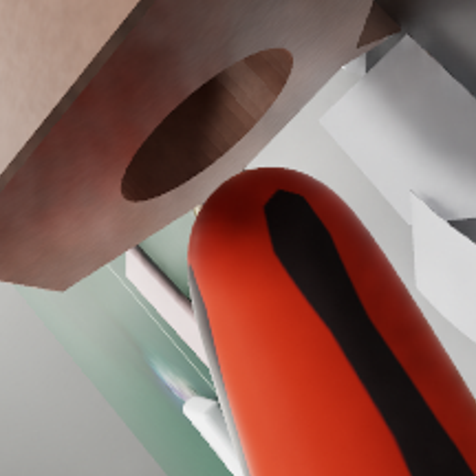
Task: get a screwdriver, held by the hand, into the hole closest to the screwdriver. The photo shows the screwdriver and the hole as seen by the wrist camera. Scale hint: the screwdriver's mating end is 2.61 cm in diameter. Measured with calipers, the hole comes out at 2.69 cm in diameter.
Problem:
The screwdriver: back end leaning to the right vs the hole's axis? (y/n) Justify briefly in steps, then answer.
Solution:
Leading end at (246, 193)
30 mm back along its center line: (334, 380)
If it were straight, that would be at (386, 349)
The difference has a component of 52.9 px to the left
At about 7.81 px/mm, that's 52.9 / 7.81 = 6.8 mm
Its back end leans asin(6.8 / 30) = 13° that way, so its leading end points to the right
=> no
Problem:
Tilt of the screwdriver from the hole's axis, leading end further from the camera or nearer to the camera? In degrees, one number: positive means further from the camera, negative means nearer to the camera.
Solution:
27
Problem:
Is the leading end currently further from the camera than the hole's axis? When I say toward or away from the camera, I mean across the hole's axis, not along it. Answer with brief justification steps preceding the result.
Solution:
Leading end at (246, 193), hole at (212, 128)
Gap along the axis ≈ 6.4 mm
Pushed straight in, it lands at (218, 161)
Its miss has a component of 28.9 px further from the camera
Scale that way ≈ 1.99 px/mm
Offset = 28.9 / 1.99 = 14.5 mm
=> yes
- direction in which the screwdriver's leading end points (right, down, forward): [-0.41, -0.71, 0.56]
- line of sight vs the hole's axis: 73°
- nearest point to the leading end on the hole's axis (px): (246, 165)
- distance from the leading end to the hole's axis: 14.7 mm
